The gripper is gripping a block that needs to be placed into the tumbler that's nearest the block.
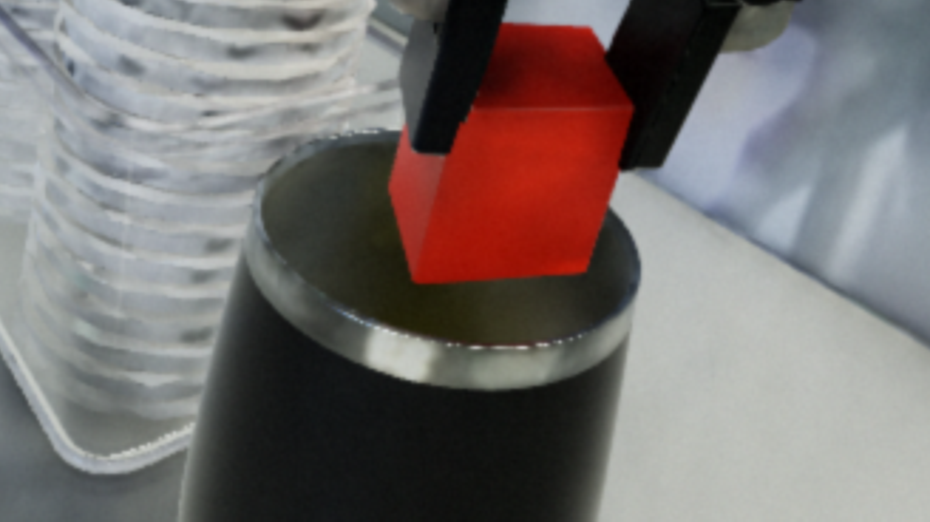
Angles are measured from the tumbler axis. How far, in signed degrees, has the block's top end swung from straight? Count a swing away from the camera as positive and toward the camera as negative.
-3°
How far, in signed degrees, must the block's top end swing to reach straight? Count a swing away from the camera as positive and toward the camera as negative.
+3°
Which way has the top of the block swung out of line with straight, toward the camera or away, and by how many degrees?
Toward the camera, 3°
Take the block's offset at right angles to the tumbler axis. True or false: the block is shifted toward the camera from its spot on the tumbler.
True
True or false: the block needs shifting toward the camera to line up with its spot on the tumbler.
False
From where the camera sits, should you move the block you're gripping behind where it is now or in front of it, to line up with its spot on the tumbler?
Behind
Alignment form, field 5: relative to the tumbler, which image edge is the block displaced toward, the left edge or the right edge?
Right edge
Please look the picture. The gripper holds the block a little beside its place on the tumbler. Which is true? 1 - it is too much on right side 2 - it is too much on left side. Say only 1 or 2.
1
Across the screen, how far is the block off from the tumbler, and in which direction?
7.1 mm to the right
